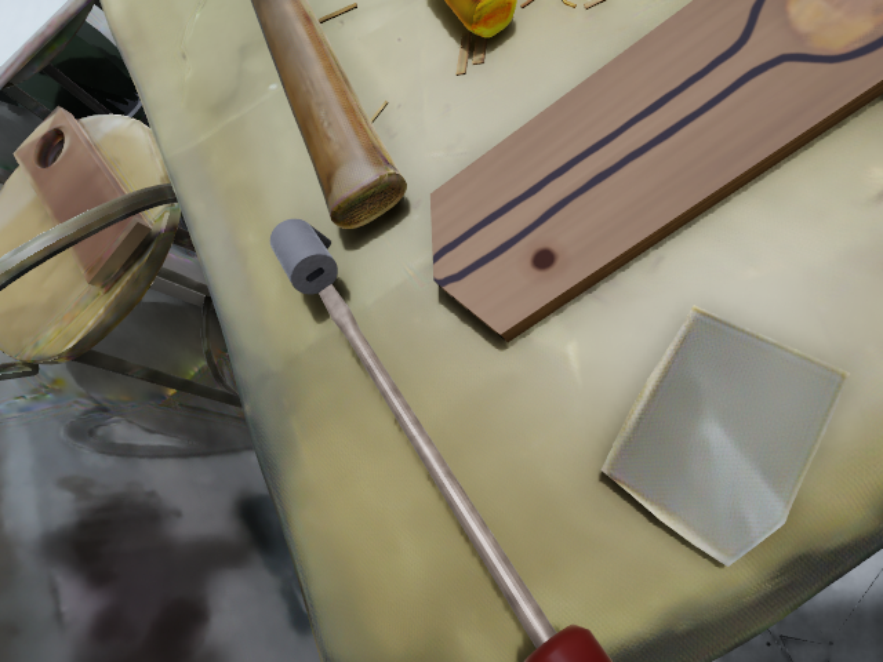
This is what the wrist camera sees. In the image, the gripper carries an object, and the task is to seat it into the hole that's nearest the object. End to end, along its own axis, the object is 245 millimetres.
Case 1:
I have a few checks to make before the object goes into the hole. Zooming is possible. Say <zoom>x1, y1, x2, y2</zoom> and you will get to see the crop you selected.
<zoom>260, 220, 400, 360</zoom>
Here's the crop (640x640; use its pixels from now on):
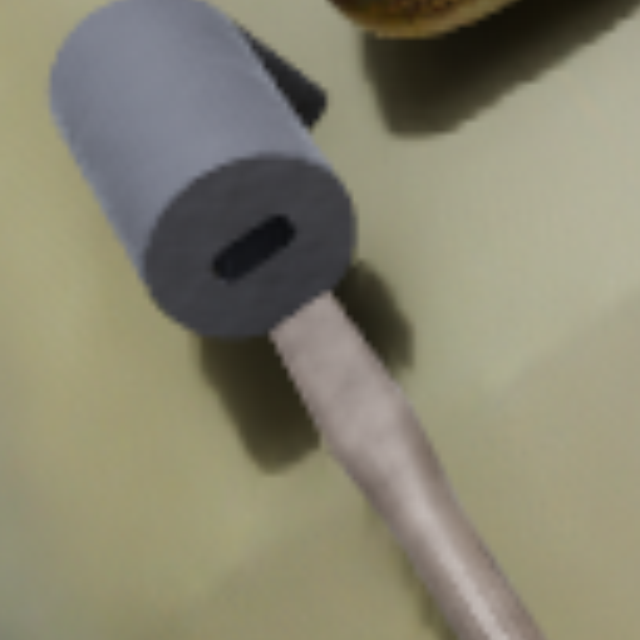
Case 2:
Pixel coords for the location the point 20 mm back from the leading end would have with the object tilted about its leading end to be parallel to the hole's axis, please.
(382, 446)
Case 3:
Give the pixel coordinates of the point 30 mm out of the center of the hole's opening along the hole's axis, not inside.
(371, 440)
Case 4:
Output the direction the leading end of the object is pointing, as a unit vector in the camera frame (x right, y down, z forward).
[-0.50, -0.61, 0.62]
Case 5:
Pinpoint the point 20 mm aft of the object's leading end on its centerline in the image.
(381, 444)
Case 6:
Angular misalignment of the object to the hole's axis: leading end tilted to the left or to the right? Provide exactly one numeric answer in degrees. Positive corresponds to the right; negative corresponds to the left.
0
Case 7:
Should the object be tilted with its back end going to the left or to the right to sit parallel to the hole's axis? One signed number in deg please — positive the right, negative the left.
0
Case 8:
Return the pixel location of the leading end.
(301, 316)
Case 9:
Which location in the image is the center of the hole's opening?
(253, 249)
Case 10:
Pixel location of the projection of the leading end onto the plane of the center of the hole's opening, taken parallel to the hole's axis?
(267, 260)
